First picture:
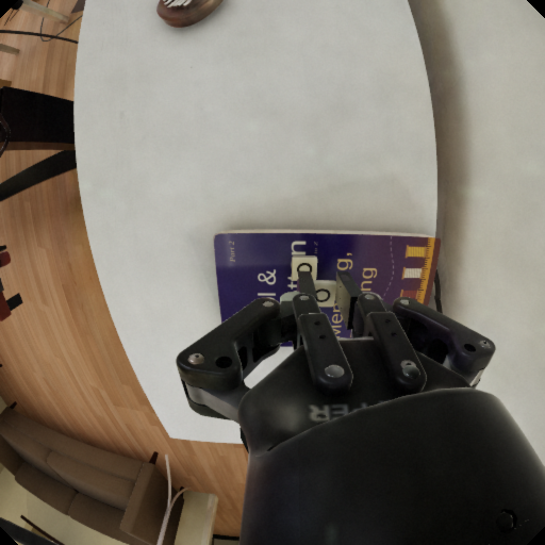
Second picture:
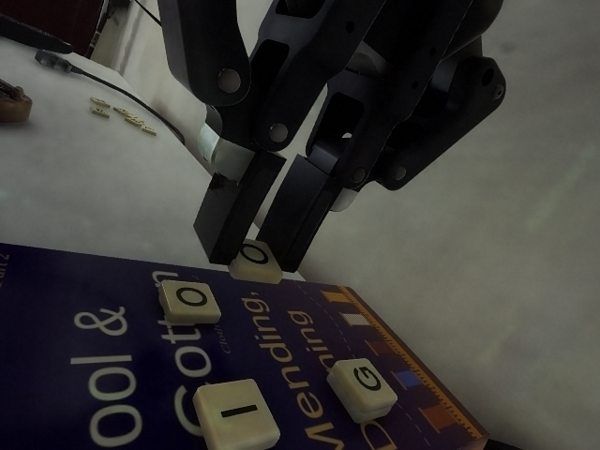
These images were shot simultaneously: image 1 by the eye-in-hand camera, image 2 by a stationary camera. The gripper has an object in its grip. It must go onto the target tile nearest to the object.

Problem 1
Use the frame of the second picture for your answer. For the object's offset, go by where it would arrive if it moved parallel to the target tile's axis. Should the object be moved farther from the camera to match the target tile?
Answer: Yes

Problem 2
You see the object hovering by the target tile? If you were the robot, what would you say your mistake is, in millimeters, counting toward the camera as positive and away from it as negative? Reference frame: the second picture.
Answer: +2 mm

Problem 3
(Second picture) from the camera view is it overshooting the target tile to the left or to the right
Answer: to the right

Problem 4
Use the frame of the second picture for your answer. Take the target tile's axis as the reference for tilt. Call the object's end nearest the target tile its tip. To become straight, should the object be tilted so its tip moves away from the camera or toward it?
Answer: It should be tilted so its tip moves toward the camera.

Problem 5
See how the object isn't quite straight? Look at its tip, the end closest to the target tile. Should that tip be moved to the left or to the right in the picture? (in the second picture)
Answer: Right

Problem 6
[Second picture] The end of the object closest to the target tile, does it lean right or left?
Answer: It leans left.
